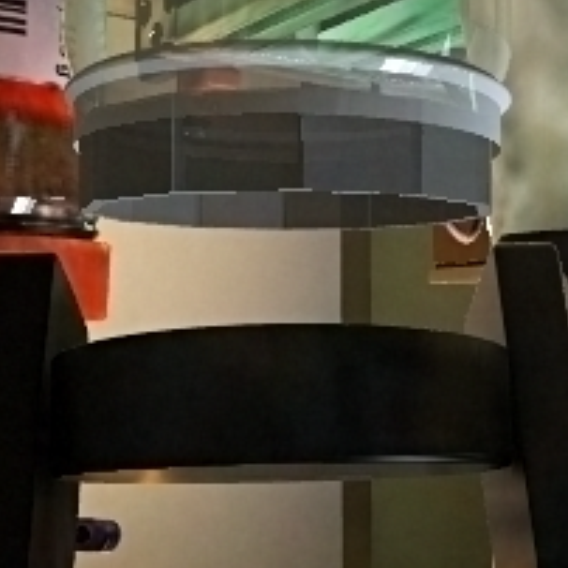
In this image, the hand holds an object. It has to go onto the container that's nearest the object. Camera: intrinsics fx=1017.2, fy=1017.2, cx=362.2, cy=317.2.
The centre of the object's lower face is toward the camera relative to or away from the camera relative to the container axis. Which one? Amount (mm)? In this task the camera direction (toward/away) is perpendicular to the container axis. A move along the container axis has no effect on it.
Unclear from this view: probably between 7.0 mm toward and 7.0 mm away. I'd look again from closer, or from another side.

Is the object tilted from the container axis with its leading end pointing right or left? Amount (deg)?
left, 1°

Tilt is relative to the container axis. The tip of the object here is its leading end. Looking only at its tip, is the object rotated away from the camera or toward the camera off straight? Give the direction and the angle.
Away from the camera, 11°

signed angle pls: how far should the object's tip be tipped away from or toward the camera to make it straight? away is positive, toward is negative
-11°

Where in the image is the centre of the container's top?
(289, 213)

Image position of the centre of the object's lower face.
(285, 362)

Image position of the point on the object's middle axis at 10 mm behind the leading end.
(286, 452)

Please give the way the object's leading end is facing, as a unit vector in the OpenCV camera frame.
[-0.03, -0.98, 0.18]

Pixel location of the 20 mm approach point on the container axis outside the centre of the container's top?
(289, 397)

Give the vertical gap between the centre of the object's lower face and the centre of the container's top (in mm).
16.4 mm

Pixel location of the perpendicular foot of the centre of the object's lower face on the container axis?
(289, 364)

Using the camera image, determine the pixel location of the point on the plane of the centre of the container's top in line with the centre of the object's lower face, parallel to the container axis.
(284, 217)

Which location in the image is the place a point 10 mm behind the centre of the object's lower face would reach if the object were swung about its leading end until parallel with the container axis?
(285, 451)
